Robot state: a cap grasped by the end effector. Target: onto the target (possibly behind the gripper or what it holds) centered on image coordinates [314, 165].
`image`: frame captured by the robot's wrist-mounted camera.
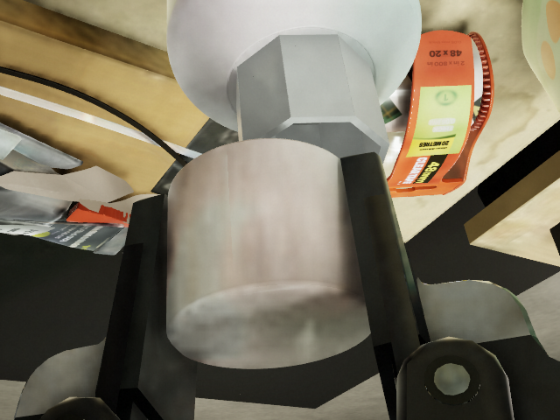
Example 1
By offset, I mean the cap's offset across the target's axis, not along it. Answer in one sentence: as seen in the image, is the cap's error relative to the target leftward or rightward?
Its error is leftward.
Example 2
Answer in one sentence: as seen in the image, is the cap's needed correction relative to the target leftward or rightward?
Its needed correction is rightward.
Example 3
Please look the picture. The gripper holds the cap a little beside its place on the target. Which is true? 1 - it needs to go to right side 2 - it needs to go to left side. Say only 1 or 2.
1
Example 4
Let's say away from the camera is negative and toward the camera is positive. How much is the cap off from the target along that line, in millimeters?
-2 mm
